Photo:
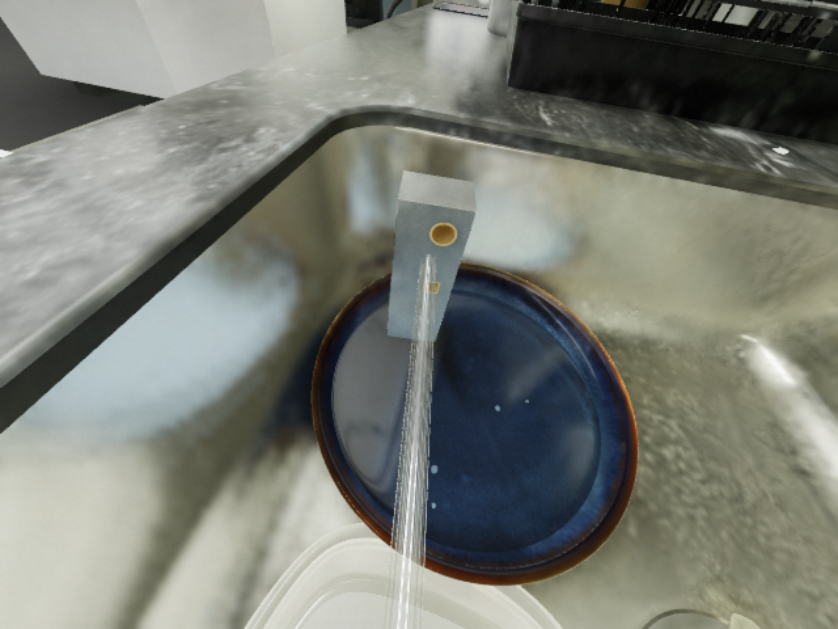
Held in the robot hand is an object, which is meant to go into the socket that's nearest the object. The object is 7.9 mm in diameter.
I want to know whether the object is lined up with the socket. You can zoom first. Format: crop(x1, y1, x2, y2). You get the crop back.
crop(360, 160, 500, 300)
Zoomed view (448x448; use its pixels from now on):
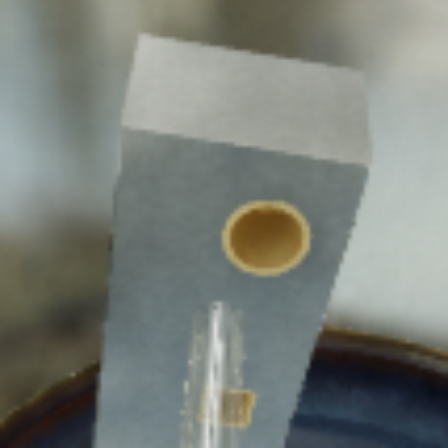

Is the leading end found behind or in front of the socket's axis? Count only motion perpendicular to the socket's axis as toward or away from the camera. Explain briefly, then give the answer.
Leading end at (218, 322), socket at (266, 239)
Gap along the axis ≈ 18.0 mm
Pushed straight in, it lands at (223, 251)
Its miss has a component of 14.1 px away from the viewer
Scale that way ≈ 5.17 px/mm
Offset = 14.1 / 5.17 = 2.7 mm
Answer: Behind

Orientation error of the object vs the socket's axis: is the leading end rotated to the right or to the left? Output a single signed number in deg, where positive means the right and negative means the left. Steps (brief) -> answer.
Leading end at (218, 322)
20 mm back along its center line: (212, 409)
If it were straight, that would be at (212, 416)
The difference has a component of 0.2 px to the right
At about 7.23 px/mm, that's 0.2 / 7.23 = 0.0 mm
Its tail end leans asin(0.0 / 20) = 0° that way
Answer: 0

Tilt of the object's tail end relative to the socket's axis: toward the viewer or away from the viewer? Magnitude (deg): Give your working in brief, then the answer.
If it were straight, the object would be seen about 40° from end-on
It's seen about 36° from end-on
Its tail end leans 40 - 36 = 4° toward the viewer, so its leading end points away from the viewer
Answer: Toward, 4°

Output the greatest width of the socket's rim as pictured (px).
74 px

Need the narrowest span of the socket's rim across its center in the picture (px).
62 px

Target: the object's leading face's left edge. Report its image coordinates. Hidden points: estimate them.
(193, 321)

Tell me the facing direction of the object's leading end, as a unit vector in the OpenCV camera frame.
[0.07, -0.73, 0.68]

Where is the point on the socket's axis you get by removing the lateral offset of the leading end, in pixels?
(264, 310)
